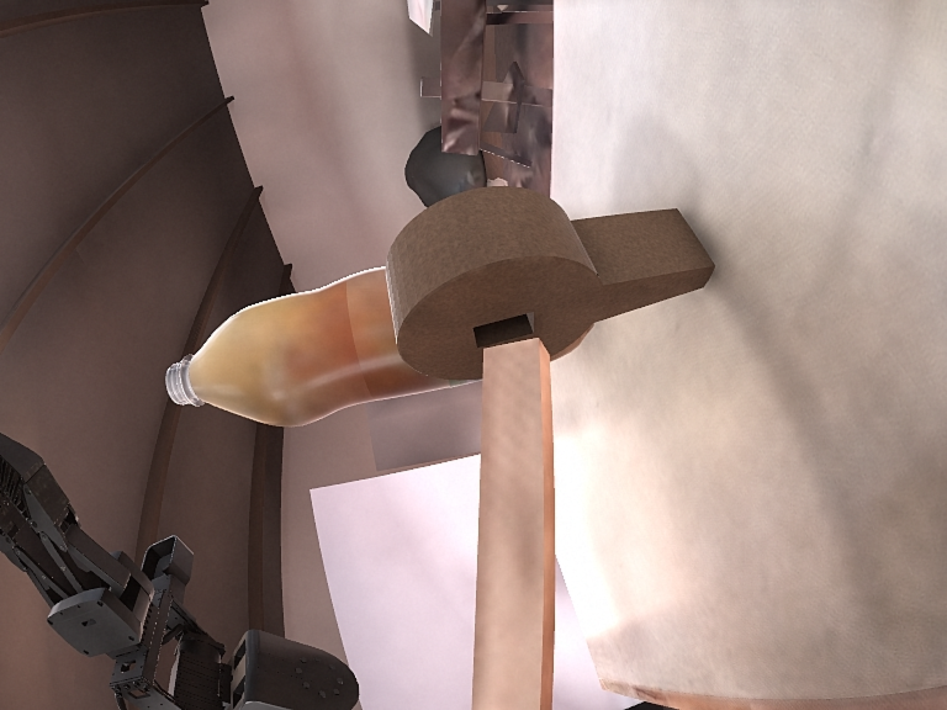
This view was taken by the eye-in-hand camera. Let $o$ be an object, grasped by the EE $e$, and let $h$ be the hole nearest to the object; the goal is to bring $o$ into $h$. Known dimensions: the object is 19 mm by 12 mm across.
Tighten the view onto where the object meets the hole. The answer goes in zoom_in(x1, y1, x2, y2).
zoom_in(350, 170, 780, 600)
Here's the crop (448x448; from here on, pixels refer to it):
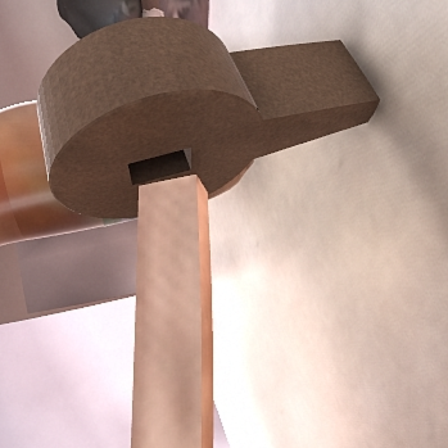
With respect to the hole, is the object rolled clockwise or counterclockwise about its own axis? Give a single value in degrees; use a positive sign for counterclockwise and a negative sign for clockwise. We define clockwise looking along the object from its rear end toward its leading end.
19
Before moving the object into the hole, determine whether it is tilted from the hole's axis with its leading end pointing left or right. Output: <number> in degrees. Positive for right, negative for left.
15
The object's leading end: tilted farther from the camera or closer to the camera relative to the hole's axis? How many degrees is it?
4° farther
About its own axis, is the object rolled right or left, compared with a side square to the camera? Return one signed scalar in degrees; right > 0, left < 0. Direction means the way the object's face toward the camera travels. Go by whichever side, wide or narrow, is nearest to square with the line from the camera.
-20
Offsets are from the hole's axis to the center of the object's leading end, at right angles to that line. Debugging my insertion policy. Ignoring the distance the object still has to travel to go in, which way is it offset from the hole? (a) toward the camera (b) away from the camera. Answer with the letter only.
a
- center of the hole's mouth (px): [160, 167]
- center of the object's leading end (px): [173, 189]
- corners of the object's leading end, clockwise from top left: [138, 185], [196, 174], [207, 192], [153, 202]
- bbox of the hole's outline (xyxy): [127, 147, 191, 185]
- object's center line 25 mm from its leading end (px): [174, 263]
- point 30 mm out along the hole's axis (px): [185, 243]
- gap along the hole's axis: 15 mm
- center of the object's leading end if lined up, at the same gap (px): [172, 204]
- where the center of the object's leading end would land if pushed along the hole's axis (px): [160, 150]
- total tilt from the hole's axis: 15°
